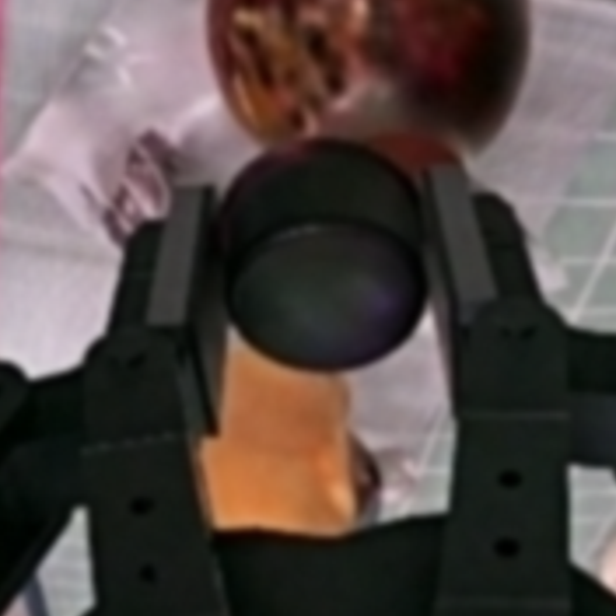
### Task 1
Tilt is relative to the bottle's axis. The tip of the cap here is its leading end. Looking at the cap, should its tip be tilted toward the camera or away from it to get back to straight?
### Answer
toward
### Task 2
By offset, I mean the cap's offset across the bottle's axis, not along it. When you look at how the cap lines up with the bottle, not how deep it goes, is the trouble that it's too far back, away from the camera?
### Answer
Yes
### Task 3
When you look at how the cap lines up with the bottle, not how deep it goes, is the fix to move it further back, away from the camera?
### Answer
No
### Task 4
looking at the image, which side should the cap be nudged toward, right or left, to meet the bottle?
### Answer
right
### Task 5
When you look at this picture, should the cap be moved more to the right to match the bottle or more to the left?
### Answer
right
